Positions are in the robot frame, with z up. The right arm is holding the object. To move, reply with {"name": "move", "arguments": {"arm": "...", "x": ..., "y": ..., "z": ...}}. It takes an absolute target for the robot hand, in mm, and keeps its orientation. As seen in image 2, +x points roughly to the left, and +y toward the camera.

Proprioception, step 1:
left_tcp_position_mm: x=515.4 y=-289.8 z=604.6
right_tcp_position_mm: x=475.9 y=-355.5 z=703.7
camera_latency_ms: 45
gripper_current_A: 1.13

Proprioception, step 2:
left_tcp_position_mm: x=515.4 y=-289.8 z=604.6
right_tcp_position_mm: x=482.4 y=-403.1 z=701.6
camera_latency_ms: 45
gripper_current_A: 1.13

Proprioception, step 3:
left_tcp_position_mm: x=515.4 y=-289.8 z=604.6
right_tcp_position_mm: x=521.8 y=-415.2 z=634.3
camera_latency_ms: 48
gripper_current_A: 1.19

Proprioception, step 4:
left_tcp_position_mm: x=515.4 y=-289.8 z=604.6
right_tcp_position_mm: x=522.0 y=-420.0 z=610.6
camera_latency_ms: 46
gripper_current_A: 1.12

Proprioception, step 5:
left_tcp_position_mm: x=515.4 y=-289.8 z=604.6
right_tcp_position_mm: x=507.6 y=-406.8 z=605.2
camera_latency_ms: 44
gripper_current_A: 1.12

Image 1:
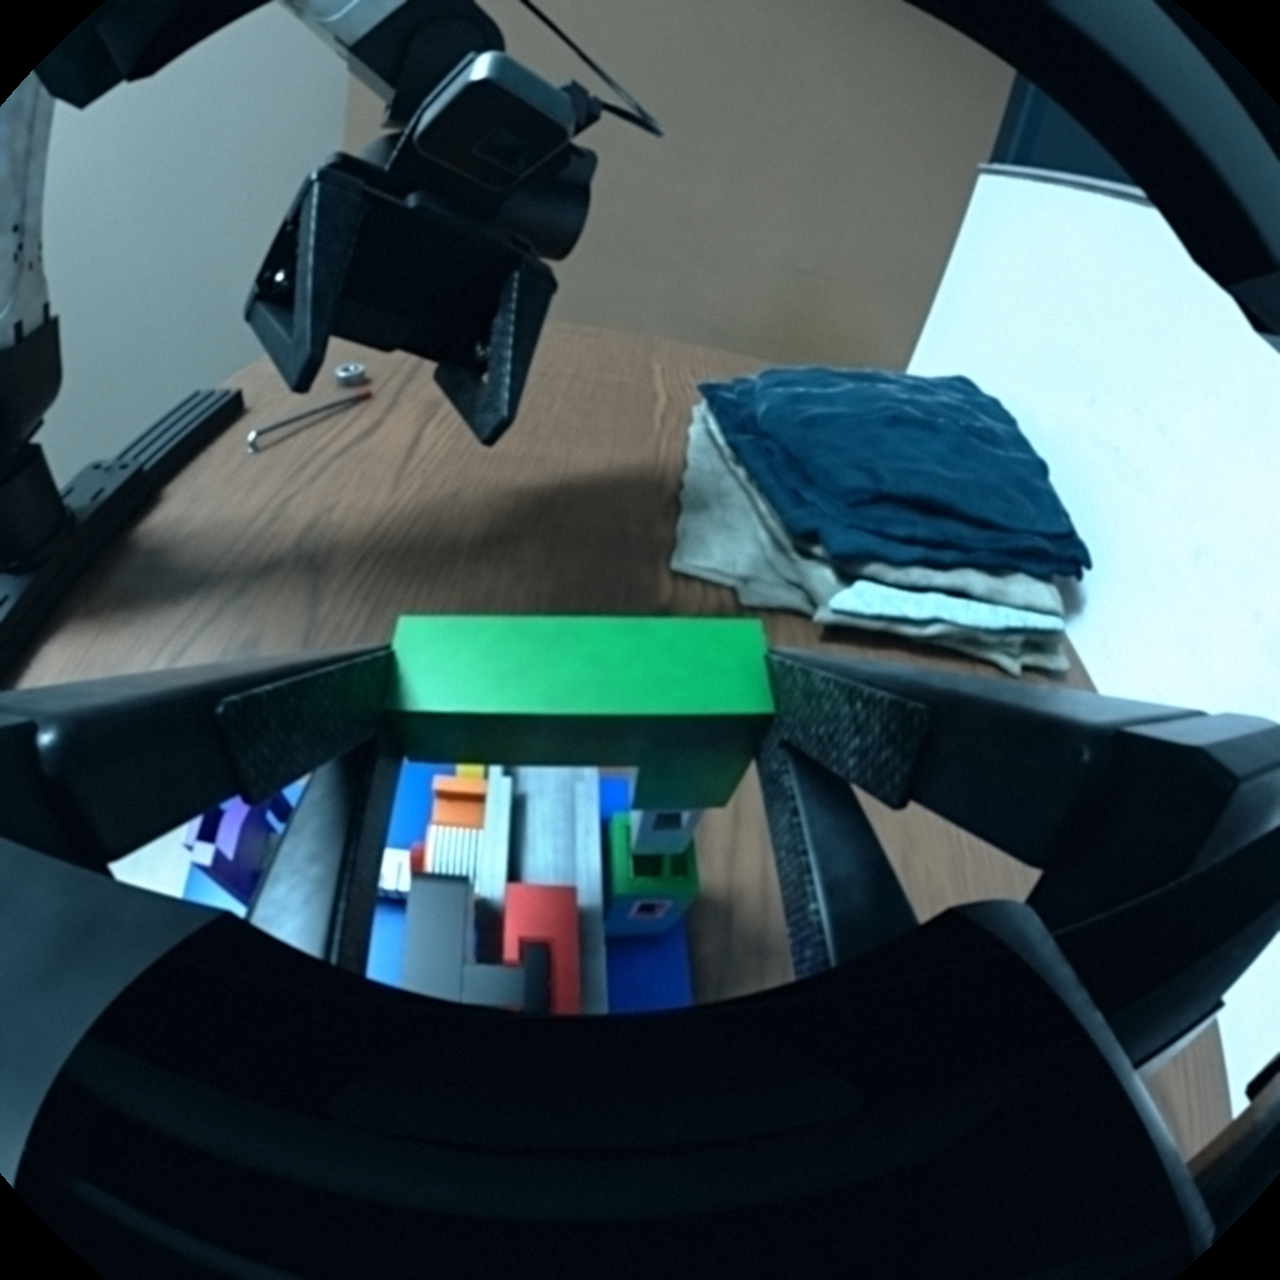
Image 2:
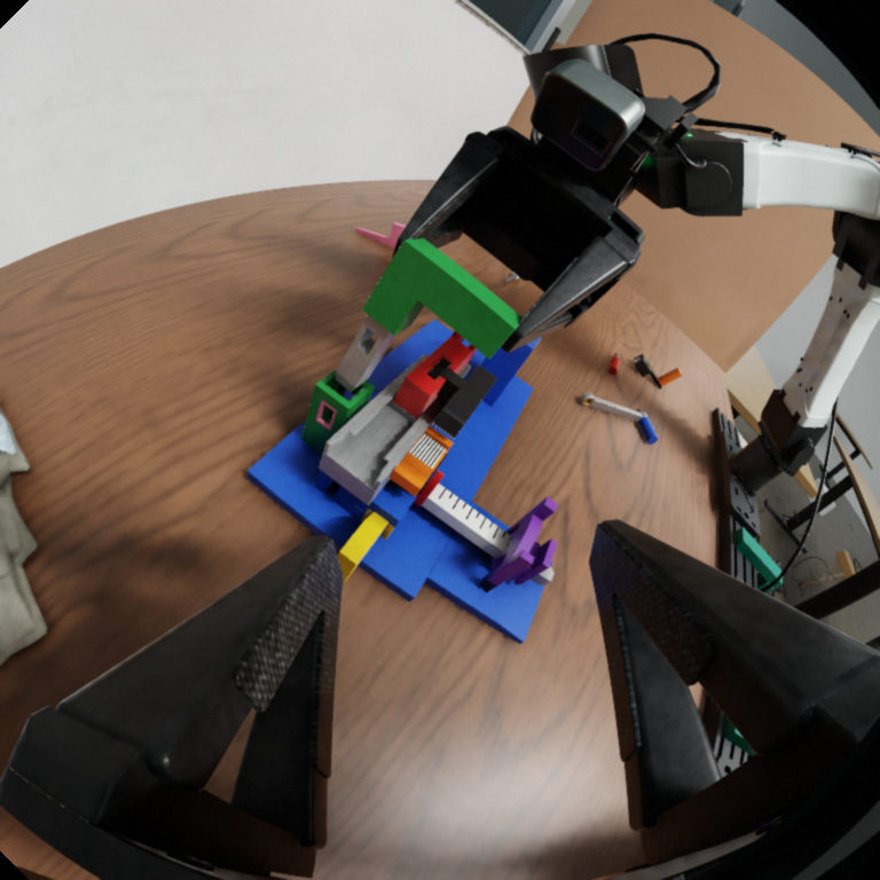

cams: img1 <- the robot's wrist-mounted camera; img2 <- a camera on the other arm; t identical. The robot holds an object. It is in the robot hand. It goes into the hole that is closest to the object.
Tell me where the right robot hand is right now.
x=507.6 y=-406.8 z=605.2
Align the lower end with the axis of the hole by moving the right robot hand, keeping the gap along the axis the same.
{"name": "move", "arguments": {"arm": "right", "x": 507.6, "y": -409.9, "z": 605.2}}
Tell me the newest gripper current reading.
1.12 A
